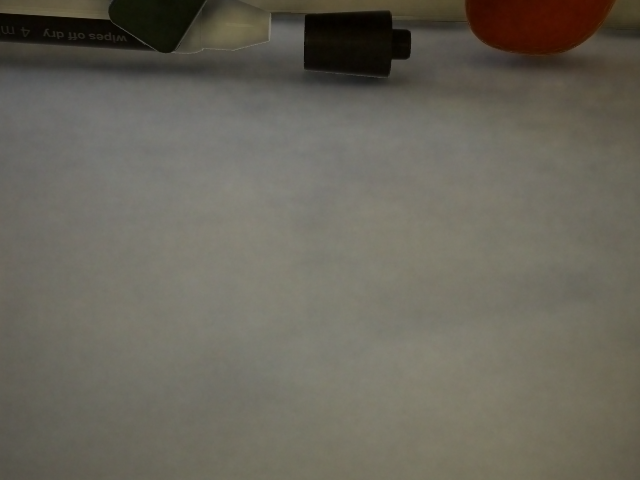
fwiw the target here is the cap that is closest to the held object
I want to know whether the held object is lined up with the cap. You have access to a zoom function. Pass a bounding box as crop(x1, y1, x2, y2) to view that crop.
crop(170, 0, 330, 160)
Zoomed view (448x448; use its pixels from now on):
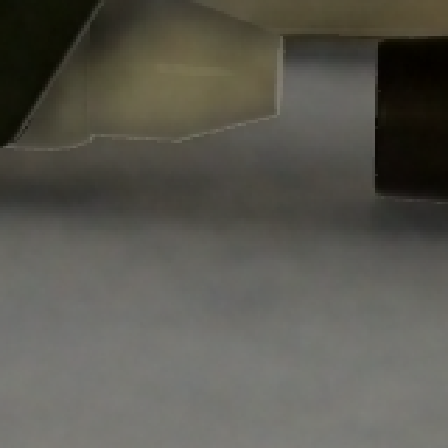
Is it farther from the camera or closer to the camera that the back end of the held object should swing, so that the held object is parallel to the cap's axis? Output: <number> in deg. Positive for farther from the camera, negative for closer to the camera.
-4
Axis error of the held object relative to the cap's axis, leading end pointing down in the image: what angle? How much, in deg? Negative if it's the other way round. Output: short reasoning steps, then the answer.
Leading end at (279, 75)
10 mm back along its center line: (181, 69)
If it were straight, that would be at (180, 73)
The difference has a component of 3.8 px up in the image
At about 10.05 px/mm, that's 3.8 / 10.05 = 0.4 mm
Its back end leans asin(0.4 / 10) = 2° that way, so its leading end points down in the image
Answer: 2
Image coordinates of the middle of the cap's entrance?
(376, 118)
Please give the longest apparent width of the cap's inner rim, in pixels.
149
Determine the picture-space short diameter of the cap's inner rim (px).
3
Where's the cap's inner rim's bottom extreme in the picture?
(375, 193)
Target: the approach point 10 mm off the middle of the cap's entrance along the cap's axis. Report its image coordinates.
(276, 116)
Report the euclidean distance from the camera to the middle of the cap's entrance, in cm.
38.4 cm
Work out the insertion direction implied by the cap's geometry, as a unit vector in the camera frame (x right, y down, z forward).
[1.00, 0.02, 0.03]
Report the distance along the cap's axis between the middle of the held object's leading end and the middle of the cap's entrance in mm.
9.7 mm
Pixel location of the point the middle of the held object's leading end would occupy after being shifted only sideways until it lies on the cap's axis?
(278, 116)
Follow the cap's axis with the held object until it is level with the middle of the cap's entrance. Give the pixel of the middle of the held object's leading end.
(376, 77)
